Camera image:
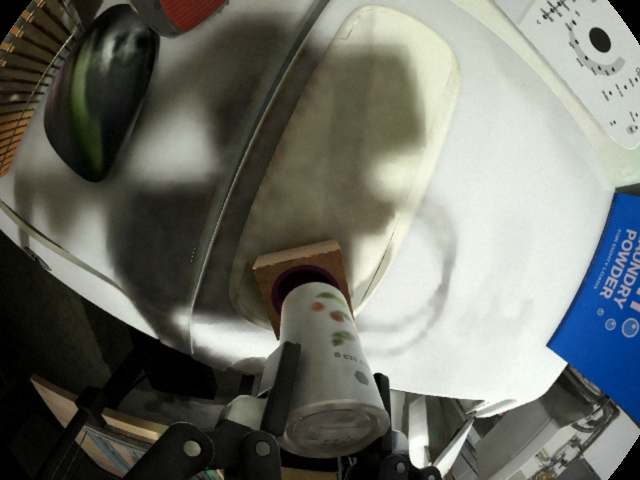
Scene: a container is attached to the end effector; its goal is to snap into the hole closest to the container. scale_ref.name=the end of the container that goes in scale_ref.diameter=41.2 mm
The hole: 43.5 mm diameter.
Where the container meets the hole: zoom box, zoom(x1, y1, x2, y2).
zoom(170, 180, 470, 480)
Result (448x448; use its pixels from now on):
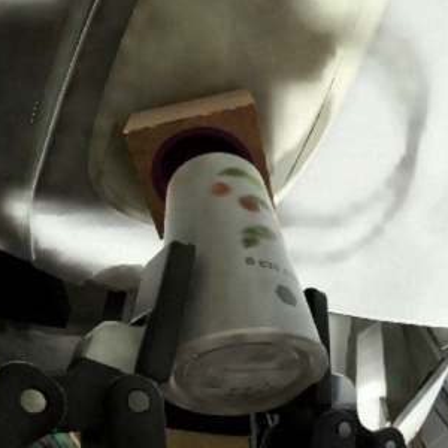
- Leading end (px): (216, 196)
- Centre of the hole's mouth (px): (202, 174)
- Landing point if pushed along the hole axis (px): (213, 165)

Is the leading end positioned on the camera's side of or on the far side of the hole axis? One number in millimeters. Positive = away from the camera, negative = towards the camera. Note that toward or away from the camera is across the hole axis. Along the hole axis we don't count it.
-4.9

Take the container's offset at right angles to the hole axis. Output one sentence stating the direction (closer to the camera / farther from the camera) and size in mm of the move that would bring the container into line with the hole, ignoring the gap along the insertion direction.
Move it 4.9 mm farther from the camera.
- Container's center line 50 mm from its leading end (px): (228, 280)

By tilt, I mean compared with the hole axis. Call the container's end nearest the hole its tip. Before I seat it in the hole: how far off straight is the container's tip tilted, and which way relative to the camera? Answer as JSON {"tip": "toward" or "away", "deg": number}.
{"tip": "toward", "deg": 3}

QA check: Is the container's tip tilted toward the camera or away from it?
The tip is tilted 3° toward the camera.
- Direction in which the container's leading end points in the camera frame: [-0.09, -0.29, 0.95]
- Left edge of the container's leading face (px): (167, 199)
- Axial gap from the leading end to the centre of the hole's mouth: 30.4 mm
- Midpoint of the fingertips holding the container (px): (238, 276)

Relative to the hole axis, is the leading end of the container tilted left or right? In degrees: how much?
Left, 1°
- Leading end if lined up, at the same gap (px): (204, 207)
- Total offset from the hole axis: 7.3 mm
